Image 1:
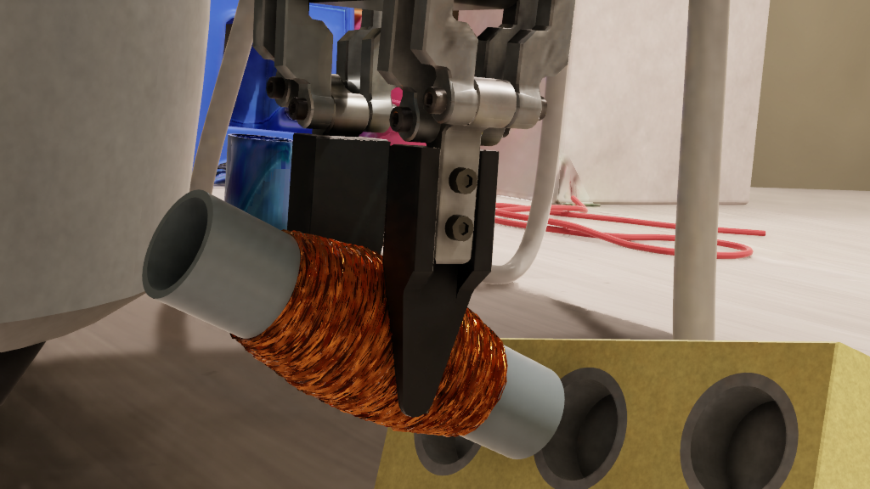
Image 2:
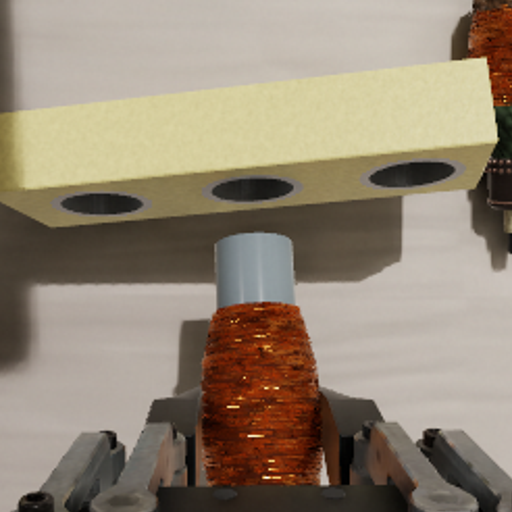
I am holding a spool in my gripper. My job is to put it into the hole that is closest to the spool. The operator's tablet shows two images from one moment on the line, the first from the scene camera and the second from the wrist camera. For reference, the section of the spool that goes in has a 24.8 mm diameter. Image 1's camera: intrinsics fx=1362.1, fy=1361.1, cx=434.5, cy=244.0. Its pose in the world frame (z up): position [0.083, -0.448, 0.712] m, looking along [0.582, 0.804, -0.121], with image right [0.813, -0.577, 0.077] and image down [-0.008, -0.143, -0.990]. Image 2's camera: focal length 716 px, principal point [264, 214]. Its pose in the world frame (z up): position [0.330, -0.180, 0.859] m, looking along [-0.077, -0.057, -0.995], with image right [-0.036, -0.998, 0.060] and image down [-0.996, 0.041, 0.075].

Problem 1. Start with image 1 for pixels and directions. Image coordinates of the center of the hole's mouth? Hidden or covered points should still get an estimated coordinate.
[578, 429]
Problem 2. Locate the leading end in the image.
[527, 412]
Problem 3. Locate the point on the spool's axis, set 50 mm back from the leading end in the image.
[382, 342]
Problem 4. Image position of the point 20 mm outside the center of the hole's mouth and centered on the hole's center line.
[524, 411]
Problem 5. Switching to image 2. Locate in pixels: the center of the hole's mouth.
[252, 190]
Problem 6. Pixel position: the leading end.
[253, 244]
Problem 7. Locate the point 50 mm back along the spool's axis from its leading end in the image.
[260, 404]
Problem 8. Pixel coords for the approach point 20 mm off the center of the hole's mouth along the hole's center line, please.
[255, 249]
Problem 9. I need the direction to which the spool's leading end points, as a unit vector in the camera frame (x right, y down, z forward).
[-0.05, -0.94, 0.33]
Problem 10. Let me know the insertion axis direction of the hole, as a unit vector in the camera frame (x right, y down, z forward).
[-0.05, -0.97, 0.25]
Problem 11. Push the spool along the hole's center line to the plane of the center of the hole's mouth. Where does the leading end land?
[250, 190]
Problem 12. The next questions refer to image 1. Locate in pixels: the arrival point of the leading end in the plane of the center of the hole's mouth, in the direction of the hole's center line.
[576, 428]
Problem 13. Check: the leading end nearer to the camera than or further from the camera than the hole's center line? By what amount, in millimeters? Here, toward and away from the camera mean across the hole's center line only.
further, 1 mm
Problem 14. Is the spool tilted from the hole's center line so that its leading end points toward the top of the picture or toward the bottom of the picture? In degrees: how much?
down, 5 degrees
